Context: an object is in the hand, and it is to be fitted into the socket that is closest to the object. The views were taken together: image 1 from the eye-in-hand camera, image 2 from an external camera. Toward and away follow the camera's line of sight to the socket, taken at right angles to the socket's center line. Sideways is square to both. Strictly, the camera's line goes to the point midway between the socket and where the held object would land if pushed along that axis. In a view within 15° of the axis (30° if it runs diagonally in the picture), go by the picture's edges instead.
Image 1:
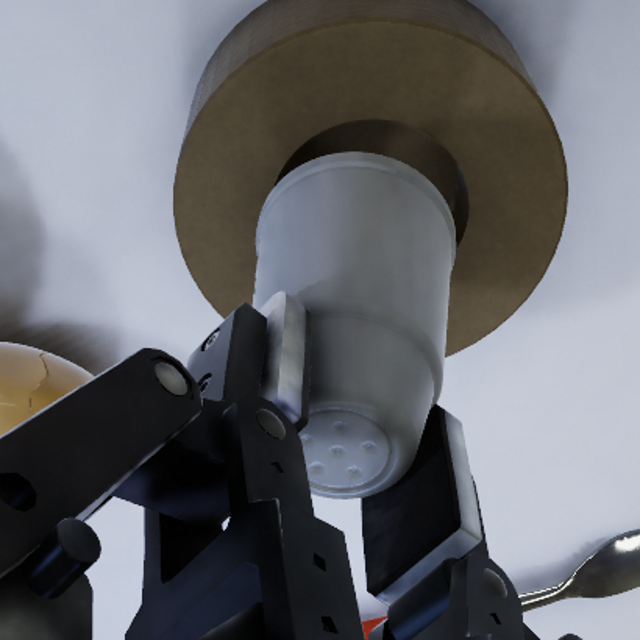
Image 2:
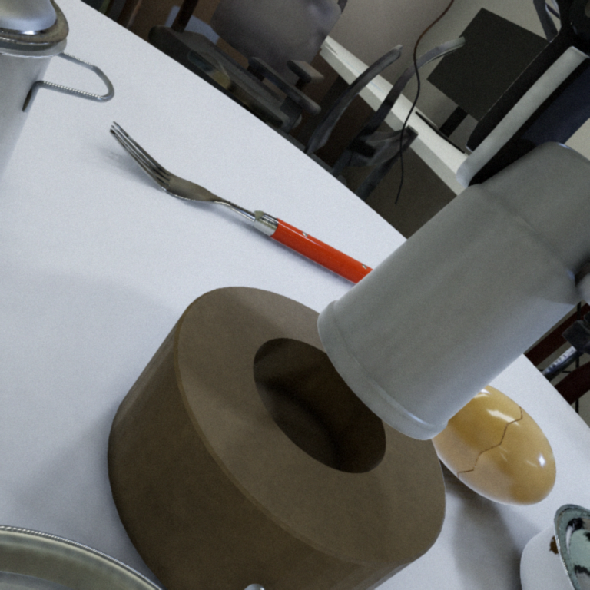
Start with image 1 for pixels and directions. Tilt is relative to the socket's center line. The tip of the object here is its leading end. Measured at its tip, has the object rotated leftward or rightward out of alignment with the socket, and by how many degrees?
Rightward, 6°
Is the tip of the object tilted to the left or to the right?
The tip is tilted to the right.
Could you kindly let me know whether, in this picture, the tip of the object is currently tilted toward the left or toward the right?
The tip is tilted toward the right.
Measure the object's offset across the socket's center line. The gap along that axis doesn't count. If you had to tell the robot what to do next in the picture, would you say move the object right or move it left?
I'd say move it right.
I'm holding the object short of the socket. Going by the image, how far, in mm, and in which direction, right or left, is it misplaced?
4 mm, left
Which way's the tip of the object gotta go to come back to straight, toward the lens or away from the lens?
Away
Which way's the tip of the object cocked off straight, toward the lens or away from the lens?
Toward
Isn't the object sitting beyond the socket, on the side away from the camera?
No
